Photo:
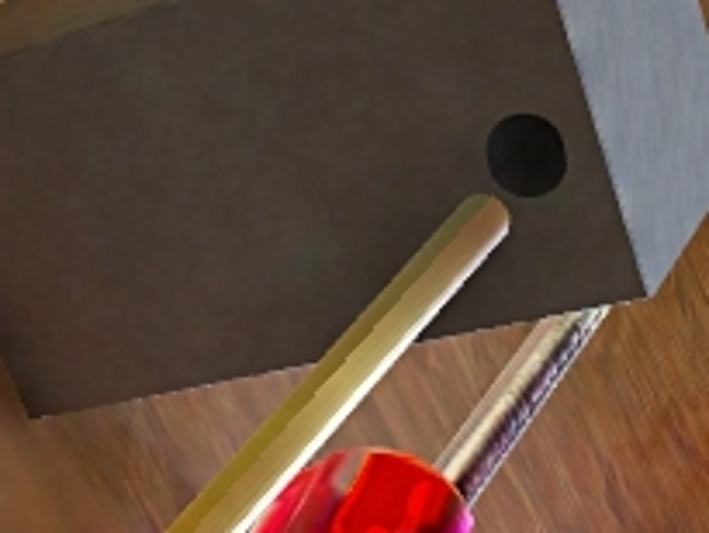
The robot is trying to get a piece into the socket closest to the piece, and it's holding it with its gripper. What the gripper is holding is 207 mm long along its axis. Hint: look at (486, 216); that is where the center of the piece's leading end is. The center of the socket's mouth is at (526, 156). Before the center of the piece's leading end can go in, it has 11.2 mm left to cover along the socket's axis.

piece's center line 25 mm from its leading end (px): (348, 353)
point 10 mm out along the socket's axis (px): (488, 203)
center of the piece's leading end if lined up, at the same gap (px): (483, 209)
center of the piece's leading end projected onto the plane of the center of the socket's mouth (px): (528, 162)
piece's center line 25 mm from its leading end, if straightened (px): (381, 349)
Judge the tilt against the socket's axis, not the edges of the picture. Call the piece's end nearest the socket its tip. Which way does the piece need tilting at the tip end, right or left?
Left
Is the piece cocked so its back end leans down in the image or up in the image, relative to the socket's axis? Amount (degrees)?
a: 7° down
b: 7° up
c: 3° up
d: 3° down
d
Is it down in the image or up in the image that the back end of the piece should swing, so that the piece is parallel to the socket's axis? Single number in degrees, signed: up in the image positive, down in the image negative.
3
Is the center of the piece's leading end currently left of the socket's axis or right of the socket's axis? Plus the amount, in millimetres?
0.3 mm right
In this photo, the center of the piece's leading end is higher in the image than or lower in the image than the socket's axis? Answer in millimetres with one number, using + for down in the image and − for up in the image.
0.6
